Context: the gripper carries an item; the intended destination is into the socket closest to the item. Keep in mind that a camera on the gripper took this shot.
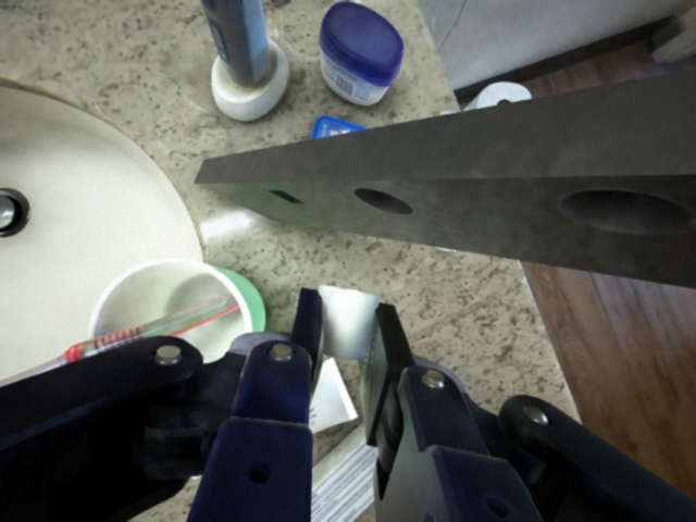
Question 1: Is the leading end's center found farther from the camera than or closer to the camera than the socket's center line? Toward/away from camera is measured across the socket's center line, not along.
closer
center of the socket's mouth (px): (383, 202)
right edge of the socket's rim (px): (412, 213)
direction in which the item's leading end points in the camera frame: [0.18, -0.98, 0.11]

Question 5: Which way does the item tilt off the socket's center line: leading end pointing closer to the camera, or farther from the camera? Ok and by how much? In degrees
farther, 1 deg
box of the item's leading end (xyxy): [319, 284, 380, 296]
